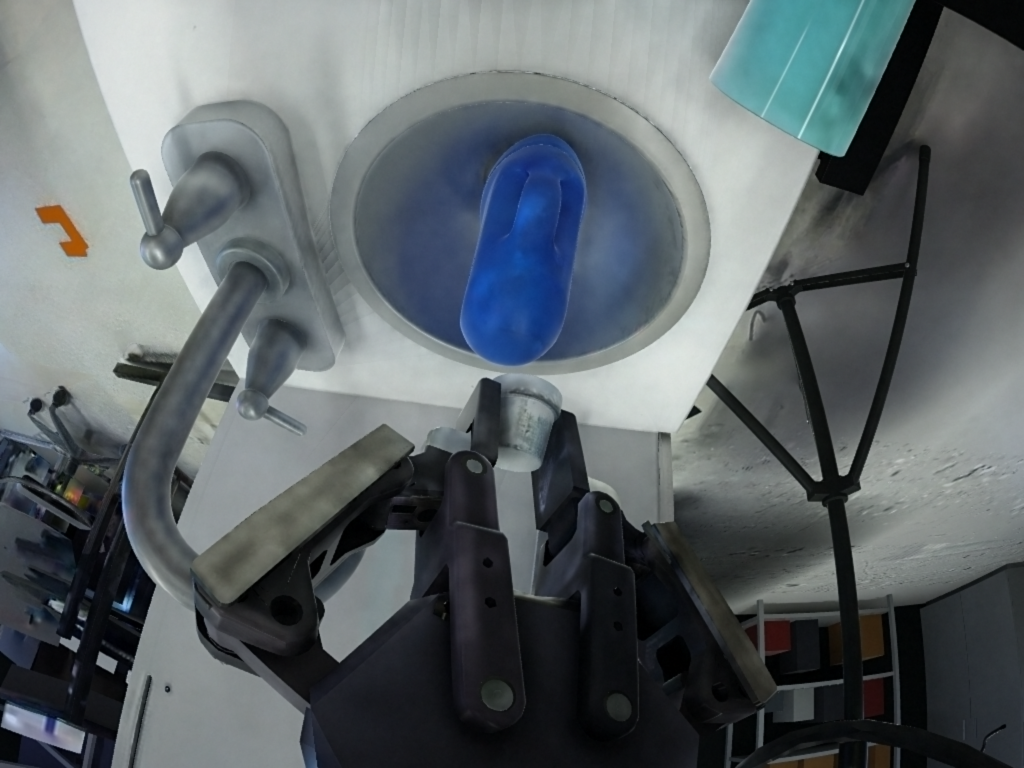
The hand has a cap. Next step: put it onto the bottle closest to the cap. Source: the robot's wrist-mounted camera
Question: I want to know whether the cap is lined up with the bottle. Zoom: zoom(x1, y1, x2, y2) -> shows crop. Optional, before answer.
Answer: zoom(460, 310, 650, 500)
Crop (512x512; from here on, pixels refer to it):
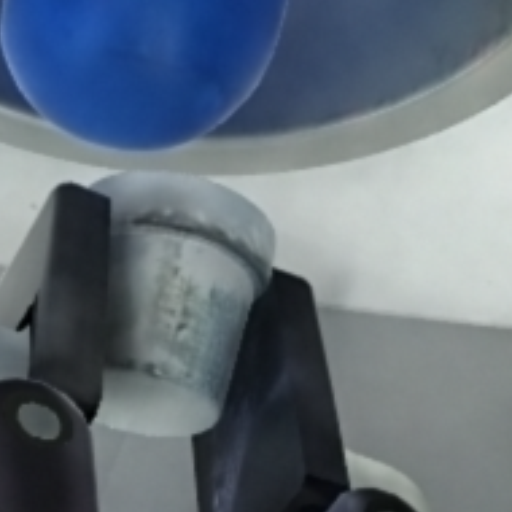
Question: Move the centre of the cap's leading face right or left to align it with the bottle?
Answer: Left
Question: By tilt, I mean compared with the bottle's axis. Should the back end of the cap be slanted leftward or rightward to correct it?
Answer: It should be slanted rightward.
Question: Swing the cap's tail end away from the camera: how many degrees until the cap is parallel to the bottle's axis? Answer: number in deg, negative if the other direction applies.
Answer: -4
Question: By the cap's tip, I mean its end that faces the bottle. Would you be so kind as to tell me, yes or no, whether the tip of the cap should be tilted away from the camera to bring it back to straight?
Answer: Yes
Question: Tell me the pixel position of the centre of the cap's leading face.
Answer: (175, 227)
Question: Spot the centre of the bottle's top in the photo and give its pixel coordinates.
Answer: (130, 99)
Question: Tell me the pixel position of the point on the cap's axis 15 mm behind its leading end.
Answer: (153, 333)
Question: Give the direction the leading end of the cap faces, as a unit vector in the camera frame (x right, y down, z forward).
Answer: [0.19, -0.83, 0.53]
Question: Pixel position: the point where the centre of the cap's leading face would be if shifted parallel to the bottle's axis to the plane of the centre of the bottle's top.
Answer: (191, 105)
